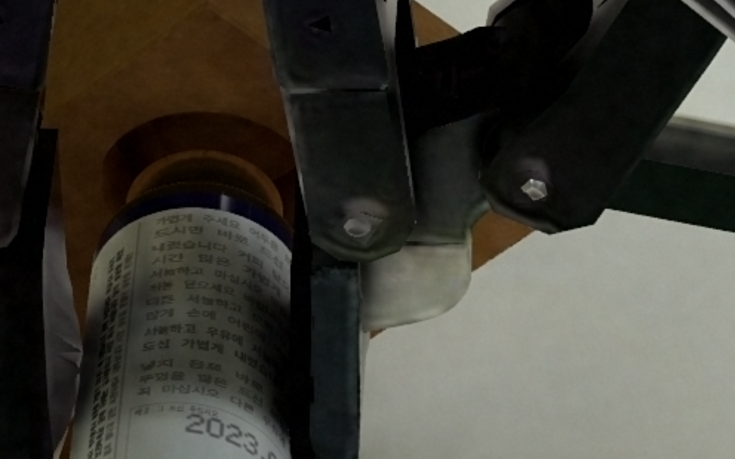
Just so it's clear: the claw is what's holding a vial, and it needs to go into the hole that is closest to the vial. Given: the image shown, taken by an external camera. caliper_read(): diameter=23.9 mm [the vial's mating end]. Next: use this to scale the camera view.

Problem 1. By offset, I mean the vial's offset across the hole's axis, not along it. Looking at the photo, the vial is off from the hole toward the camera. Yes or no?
Yes
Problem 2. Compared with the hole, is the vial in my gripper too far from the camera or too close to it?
It's too close to the camera.
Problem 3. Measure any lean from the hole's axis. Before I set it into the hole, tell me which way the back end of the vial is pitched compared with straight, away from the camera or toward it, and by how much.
Toward the camera by 8°
